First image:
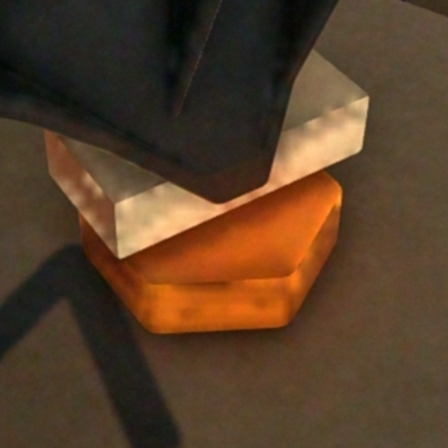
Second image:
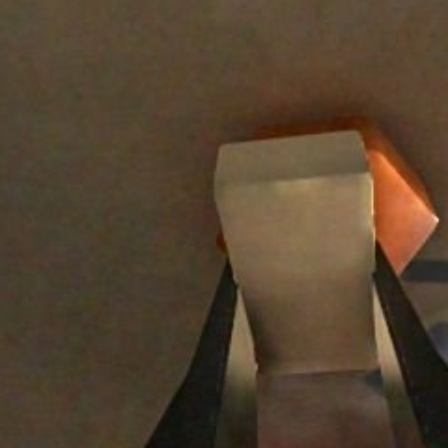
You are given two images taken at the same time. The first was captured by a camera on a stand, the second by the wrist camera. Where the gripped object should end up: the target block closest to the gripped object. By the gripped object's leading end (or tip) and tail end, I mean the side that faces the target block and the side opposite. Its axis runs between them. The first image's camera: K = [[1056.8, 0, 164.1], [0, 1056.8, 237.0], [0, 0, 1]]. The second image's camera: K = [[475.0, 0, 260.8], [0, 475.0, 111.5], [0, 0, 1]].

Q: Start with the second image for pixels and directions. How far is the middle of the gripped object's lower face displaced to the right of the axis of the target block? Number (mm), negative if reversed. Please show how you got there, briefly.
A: Leading end at (302, 238), target block at (324, 234)
Gap along the axis ≈ 3.0 mm
Pushed straight on, it lands at (301, 229)
Its miss has a component of 22.3 px to the left
Scale that way ≈ 4.17 px/mm
Offset = 22.3 / 4.17 = 5.3 mm
So: -5.3

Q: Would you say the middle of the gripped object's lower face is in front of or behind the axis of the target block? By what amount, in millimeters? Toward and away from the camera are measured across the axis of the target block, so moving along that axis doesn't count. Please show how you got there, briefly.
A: The second image: leading end at (302, 238), target block at (324, 234)
The first image: leading end at (206, 163), target block at (210, 194)
Let g be the gap along the axis, d the offset away from the second image's camera, and s the offset to the right in the second image
s ≈ -5.3 mm
In the second image it looks 0.4 mm out along the axis: 0.71 g + 0.7 d + 0.02 s = 0.4
In the first image it looks 6.2 mm out along the axis: 0.73 g - 0.36 d - 0.58 s = 6.2
Solving: g = 3.1 mm, d = -2.4 mm
So: In front, 2.4 mm

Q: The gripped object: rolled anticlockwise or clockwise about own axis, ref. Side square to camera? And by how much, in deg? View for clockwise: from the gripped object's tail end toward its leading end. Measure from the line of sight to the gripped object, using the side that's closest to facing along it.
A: Anticlockwise, 3°
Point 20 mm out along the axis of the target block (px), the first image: (210, 116)
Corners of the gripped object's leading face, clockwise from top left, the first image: (47, 175), (280, 80), (363, 152), (117, 263)
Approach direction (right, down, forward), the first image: [0.04, 0.70, 0.71]
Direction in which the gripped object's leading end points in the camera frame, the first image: [0.02, 0.70, 0.71]
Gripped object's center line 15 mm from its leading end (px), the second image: (306, 291)
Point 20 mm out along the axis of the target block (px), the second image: (333, 305)
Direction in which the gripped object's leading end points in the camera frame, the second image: [0.02, -0.49, 0.87]
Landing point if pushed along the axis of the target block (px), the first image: (206, 174)

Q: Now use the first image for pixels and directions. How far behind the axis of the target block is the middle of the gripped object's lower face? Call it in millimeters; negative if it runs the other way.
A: 5.8

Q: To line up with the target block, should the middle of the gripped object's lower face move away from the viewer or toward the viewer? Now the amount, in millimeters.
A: Toward, 5.8 mm
